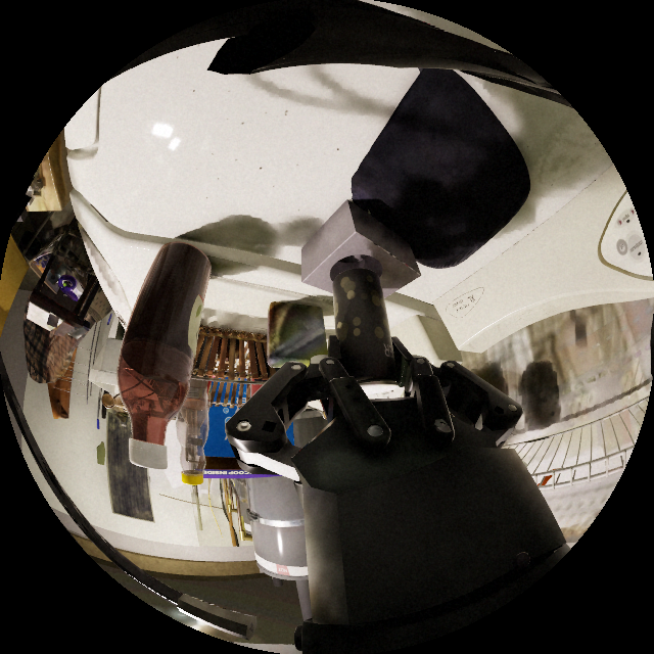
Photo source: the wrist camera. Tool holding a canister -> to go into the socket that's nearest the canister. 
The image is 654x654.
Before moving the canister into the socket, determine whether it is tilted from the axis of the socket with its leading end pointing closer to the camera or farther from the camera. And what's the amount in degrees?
1° closer
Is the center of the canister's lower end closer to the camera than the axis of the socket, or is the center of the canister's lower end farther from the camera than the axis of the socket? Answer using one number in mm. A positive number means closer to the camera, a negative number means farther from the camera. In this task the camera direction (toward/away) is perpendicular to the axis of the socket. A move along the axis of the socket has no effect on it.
-2.6
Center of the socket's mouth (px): (356, 273)
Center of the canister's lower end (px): (356, 281)
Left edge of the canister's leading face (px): (332, 285)
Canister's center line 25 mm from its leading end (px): (360, 307)
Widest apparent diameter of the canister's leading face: 47 px
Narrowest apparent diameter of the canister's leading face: 27 px
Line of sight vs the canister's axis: 55°
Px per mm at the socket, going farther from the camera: 0.7
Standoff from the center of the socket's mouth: 7.1 mm
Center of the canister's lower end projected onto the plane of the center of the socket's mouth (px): (354, 275)
